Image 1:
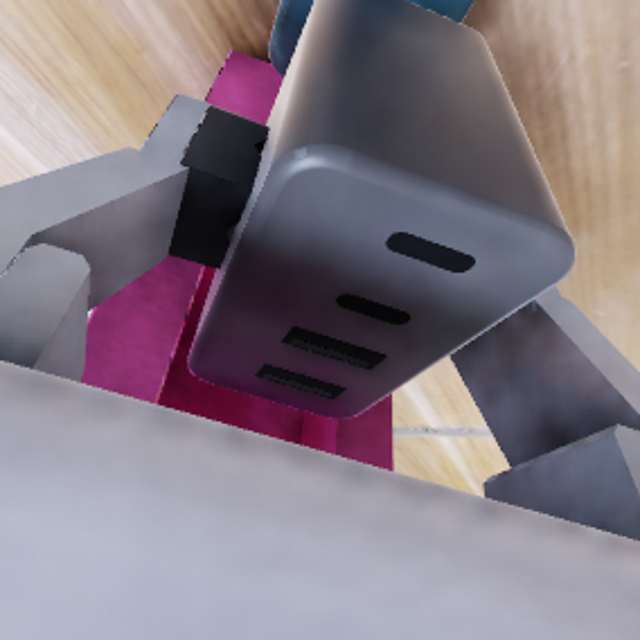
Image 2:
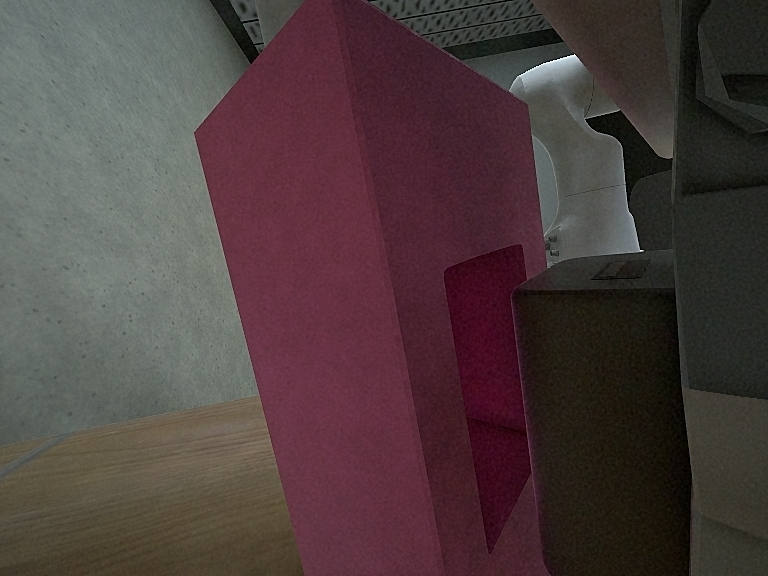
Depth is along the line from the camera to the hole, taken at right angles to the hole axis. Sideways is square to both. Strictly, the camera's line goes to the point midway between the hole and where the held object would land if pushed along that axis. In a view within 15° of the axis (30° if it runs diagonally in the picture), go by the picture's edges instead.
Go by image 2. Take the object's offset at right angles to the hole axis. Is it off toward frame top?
No
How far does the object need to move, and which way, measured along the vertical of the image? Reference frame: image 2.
2.3 mm toward the top
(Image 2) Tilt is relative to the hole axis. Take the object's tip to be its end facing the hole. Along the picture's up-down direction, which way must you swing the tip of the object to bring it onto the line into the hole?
Downward
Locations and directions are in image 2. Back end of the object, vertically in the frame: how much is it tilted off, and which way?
1.7°, down
